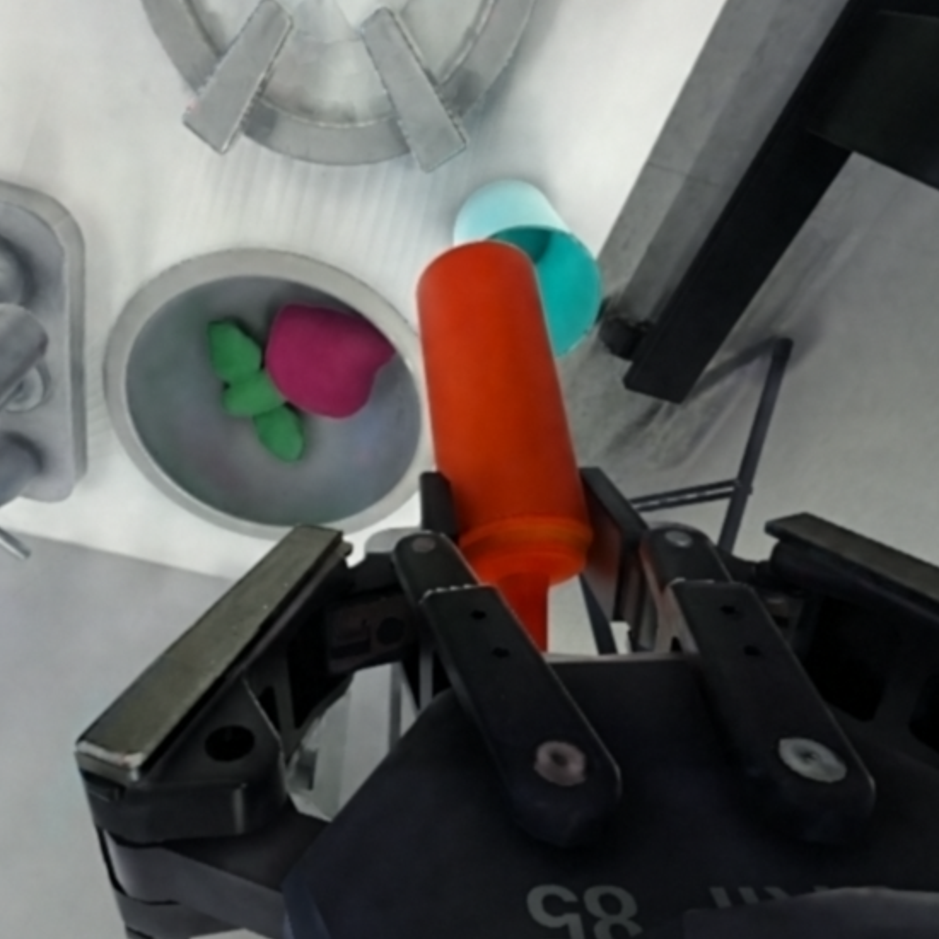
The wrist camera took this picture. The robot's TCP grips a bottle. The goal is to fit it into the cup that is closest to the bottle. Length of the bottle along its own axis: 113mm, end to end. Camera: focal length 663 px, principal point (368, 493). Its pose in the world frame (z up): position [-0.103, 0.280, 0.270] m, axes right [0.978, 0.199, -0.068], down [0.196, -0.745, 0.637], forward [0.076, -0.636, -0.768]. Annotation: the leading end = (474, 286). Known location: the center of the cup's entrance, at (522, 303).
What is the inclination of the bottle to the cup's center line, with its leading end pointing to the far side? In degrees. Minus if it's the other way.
-22
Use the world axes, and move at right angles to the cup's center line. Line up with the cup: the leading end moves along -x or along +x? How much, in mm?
+x, 18 mm
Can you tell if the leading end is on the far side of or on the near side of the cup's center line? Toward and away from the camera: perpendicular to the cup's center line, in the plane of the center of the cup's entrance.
Near side
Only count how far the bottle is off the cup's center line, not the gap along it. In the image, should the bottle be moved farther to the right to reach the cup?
Yes
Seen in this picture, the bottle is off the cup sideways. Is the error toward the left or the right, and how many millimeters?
Toward the left, 13 mm
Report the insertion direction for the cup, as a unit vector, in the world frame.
[0.00, 0.00, -1.00]
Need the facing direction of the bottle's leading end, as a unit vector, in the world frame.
[-0.17, 0.34, -0.92]
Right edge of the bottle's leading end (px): (535, 270)
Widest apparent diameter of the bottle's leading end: 123 px
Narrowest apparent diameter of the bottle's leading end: 87 px
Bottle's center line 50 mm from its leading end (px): (496, 425)
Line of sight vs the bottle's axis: 45 degrees
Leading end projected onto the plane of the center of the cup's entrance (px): (473, 274)
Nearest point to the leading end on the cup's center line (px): (525, 316)
